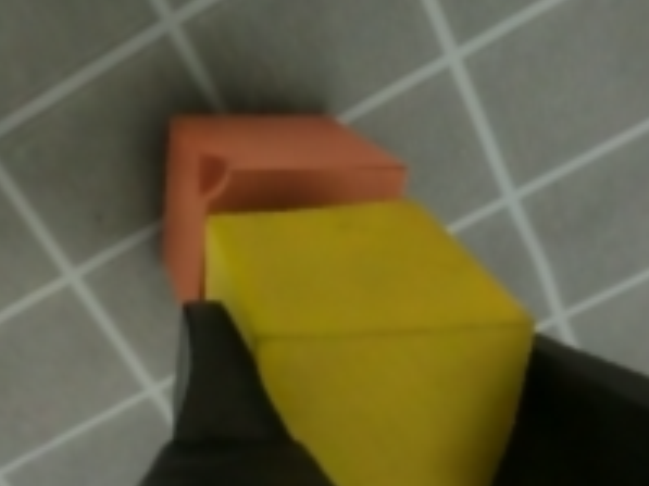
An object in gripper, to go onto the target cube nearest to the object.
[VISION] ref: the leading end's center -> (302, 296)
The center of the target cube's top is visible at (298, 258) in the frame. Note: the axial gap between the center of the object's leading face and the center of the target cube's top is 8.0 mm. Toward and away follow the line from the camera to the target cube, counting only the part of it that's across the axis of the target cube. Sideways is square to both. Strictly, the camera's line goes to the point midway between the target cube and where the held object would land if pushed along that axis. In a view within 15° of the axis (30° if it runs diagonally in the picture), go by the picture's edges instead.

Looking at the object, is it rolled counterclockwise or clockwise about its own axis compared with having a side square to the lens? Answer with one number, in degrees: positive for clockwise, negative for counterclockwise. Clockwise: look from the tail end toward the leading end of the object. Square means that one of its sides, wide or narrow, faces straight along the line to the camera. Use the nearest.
26
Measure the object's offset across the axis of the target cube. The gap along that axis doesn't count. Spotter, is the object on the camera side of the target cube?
No
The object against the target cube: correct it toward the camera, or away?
toward the camera
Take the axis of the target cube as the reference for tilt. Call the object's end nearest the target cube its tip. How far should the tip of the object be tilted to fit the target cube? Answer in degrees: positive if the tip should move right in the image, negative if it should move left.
-5°
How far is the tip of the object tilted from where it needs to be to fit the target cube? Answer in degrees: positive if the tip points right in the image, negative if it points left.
+5°
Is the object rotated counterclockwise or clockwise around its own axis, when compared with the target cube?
counterclockwise
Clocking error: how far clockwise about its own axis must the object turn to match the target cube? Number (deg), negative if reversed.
4
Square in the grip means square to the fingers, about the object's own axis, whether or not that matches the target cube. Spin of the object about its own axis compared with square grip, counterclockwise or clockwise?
counterclockwise
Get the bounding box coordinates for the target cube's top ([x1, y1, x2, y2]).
[194, 165, 412, 344]
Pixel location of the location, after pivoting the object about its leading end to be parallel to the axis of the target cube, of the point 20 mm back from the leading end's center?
(351, 363)
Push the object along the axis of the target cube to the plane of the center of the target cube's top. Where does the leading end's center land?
(287, 274)
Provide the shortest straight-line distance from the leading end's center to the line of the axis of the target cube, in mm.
3.7 mm
